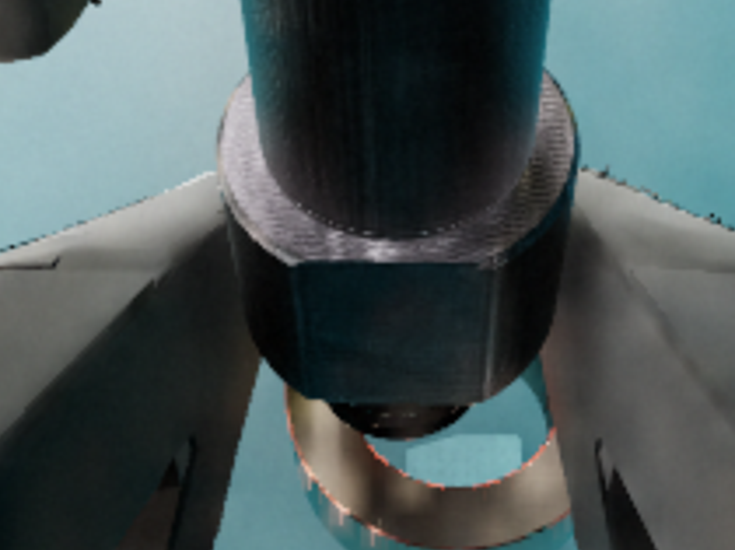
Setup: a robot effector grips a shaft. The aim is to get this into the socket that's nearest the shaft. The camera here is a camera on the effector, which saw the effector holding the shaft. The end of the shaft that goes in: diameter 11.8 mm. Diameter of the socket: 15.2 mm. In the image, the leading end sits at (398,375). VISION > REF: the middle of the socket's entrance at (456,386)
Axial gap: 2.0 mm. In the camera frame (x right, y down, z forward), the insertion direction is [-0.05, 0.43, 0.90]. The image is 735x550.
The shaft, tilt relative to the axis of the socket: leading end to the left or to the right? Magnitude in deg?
Right, 1°
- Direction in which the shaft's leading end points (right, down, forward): [-0.04, 0.52, 0.85]

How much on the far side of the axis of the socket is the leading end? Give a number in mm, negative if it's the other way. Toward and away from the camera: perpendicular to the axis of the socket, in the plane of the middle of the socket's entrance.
-0.2

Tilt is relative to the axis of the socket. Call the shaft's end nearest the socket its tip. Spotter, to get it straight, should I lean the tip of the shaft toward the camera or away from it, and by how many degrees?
Away from the camera, 6°

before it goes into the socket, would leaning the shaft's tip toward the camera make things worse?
yes
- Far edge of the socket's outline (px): (459,291)

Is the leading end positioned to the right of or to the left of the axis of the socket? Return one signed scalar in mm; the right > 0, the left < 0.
-4.2

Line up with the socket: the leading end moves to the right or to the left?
Right
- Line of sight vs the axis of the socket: 24°
